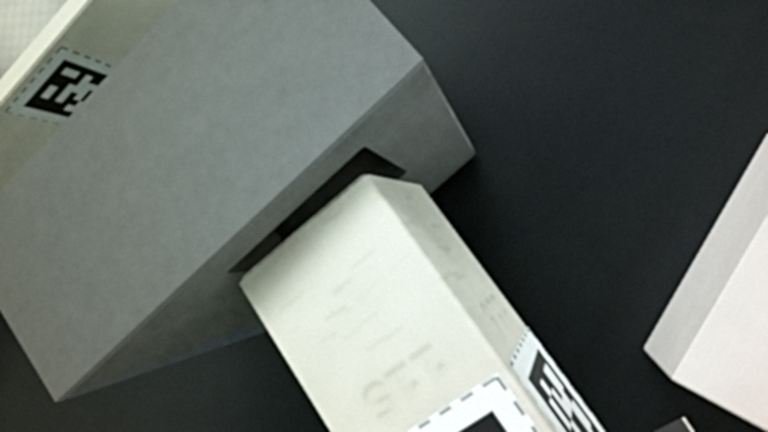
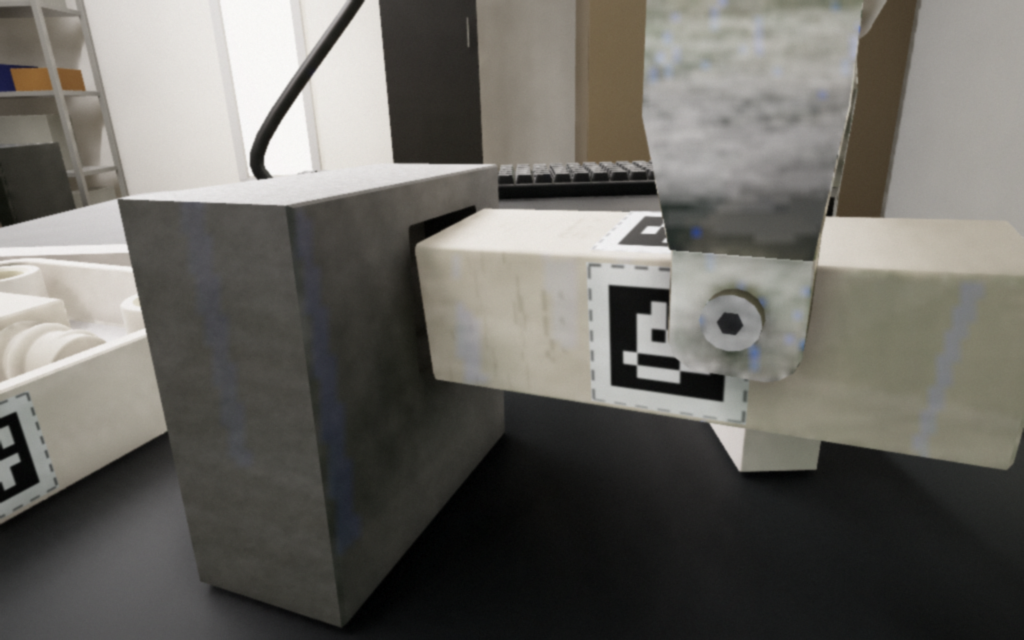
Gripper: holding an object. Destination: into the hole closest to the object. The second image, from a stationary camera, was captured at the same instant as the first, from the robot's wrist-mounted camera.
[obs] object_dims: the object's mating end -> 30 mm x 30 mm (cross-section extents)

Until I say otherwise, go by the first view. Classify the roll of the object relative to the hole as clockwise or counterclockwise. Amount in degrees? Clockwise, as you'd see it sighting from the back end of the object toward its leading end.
counterclockwise, 5.9 degrees
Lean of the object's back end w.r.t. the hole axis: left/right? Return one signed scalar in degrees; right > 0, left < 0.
-3.9
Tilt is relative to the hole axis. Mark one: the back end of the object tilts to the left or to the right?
left
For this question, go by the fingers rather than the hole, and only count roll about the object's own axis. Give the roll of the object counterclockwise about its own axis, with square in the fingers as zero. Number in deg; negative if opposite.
5.7
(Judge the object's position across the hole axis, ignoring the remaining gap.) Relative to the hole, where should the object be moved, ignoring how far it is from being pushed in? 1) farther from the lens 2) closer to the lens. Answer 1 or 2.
2
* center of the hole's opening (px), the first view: (327, 216)
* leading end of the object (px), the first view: (336, 227)
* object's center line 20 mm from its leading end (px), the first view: (397, 315)
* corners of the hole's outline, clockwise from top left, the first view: (225, 273), (364, 145), (407, 171), (302, 265)
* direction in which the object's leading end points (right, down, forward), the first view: [-0.57, -0.80, 0.21]
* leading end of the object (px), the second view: (458, 290)
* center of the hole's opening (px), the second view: (449, 284)
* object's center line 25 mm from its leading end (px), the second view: (563, 299)
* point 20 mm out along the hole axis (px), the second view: (533, 291)
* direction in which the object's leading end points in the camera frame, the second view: [-0.90, -0.10, 0.42]
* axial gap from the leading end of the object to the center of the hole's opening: 2.5 mm
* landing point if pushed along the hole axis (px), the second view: (448, 289)
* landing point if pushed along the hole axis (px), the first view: (328, 217)
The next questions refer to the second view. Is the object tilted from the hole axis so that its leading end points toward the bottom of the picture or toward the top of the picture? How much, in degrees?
down, 0.1 degrees
